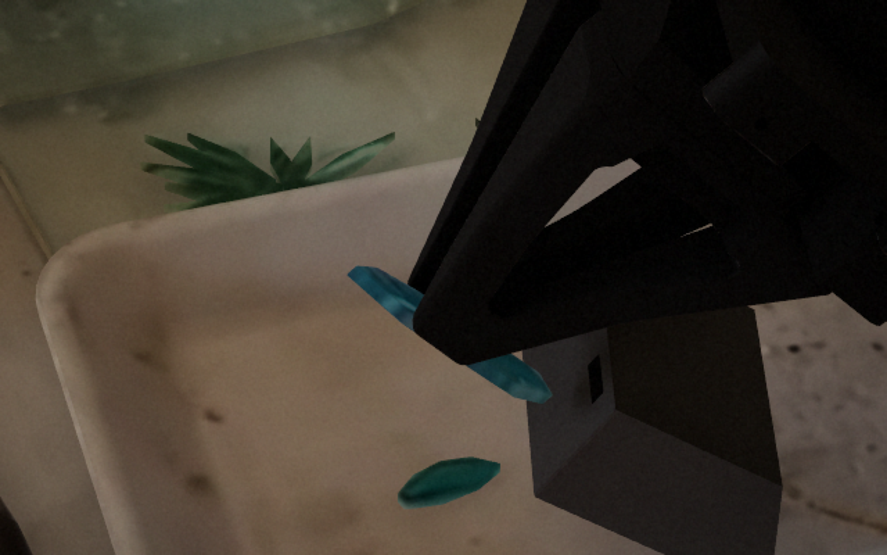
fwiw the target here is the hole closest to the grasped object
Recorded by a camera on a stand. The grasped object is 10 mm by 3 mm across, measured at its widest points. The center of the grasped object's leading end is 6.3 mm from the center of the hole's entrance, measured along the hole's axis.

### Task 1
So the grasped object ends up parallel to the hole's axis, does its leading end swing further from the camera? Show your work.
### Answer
If it were straight, the grasped object would be seen about 64° from end-on
It's seen about 59° from end-on
Its tail end leans 64 - 59 = 5° nearer to the camera, so its leading end points further from the camera
Final answer: no
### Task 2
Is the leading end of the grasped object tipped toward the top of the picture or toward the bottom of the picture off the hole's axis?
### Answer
down
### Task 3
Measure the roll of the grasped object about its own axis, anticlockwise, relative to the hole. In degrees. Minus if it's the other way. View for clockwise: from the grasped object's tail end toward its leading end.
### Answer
+5
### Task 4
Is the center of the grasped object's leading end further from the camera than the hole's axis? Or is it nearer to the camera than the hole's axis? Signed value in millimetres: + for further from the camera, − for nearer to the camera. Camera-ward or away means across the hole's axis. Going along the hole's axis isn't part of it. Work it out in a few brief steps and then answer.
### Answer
Leading end at (547, 396), hole at (595, 378)
Gap along the axis ≈ 6.3 mm
Pushed straight in, it lands at (573, 409)
Its miss has a component of 7.2 px further from the camera
Scale that way ≈ 2.32 px/mm
Offset = 7.2 / 2.32 = 3.1 mm
Final answer: +3.1
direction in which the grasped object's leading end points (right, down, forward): [0.73, 0.49, 0.47]
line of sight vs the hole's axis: 63°
